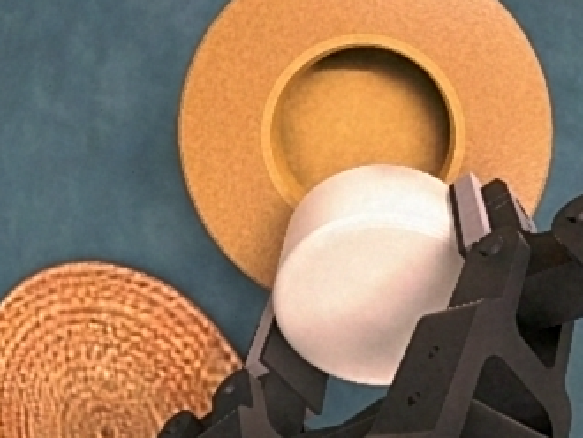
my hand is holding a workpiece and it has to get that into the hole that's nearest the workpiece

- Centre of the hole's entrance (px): [362, 137]
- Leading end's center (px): [382, 251]
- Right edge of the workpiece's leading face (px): [479, 248]
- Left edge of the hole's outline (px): [270, 137]
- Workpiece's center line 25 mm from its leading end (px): [383, 308]
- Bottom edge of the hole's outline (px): [363, 228]
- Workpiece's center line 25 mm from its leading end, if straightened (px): [380, 281]
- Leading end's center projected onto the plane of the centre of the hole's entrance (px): [383, 237]

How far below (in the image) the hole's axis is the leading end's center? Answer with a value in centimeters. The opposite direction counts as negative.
3.07

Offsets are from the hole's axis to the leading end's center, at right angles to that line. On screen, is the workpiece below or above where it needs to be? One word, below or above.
below

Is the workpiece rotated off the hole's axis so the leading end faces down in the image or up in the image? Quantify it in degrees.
Up, 18 degrees

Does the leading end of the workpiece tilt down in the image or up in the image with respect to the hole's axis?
Up
